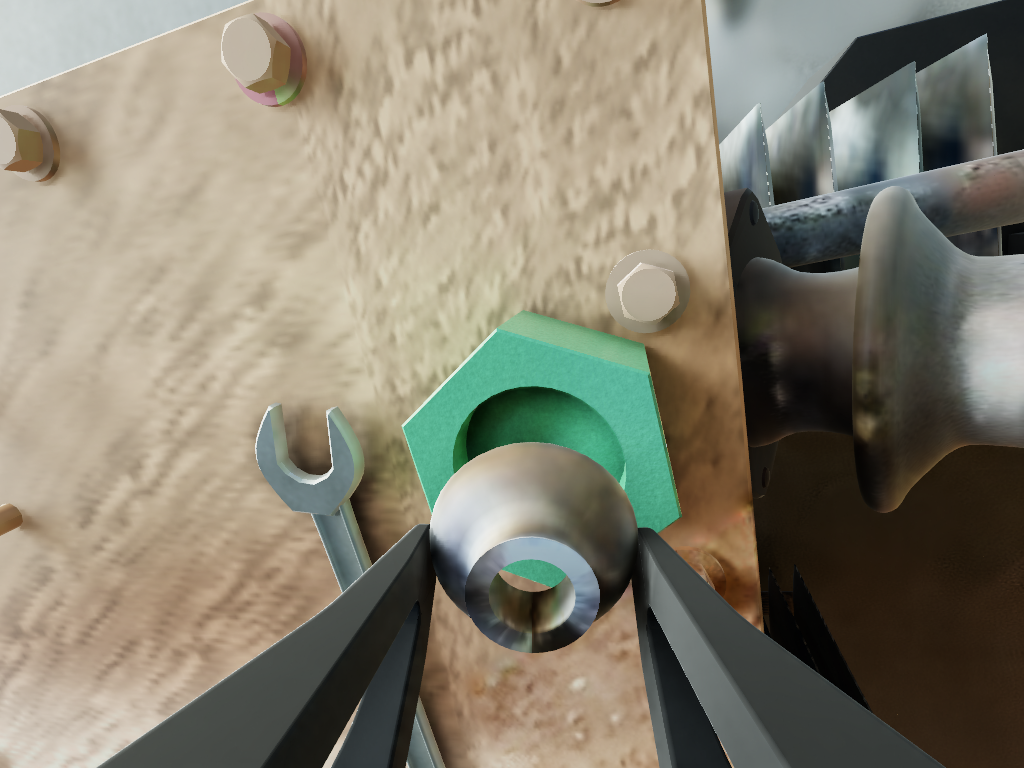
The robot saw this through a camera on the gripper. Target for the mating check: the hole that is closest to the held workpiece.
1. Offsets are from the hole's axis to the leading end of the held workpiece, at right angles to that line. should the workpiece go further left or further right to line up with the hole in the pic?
further left
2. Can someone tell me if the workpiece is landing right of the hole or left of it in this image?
It's landing right of it.
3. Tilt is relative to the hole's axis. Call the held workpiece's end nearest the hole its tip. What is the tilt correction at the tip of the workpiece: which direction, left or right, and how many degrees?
Right, 9°
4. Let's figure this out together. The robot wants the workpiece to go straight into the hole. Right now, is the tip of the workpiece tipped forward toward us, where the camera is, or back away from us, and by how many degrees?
Back away from us, 3 degrees.
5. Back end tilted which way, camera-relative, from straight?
Toward the camera.
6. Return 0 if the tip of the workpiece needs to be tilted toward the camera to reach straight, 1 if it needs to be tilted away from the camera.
0
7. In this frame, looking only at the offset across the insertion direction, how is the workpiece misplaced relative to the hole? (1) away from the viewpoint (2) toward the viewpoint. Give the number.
1
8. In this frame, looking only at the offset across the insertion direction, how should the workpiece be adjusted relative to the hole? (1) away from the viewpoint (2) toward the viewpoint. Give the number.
2
